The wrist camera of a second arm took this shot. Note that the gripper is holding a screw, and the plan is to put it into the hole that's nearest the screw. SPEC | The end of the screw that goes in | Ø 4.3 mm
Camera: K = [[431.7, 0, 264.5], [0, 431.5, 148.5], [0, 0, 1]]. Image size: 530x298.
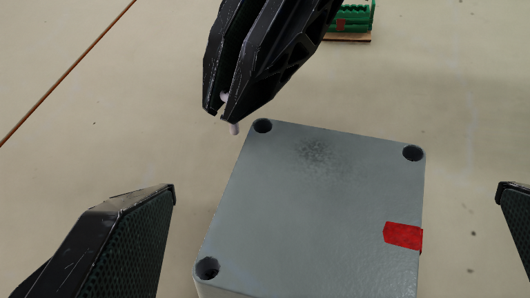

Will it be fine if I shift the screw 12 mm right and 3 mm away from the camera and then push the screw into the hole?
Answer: Yes. It's already straight, so go ahead.
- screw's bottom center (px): (234, 132)
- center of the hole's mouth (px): (262, 125)
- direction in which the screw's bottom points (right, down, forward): [0.04, 0.65, 0.76]
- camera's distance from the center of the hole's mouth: 18.8 cm
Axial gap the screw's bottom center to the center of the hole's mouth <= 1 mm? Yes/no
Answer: yes
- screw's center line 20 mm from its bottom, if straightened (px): (229, 98)
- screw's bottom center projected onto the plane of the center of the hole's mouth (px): (234, 133)
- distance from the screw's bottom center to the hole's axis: 13 mm
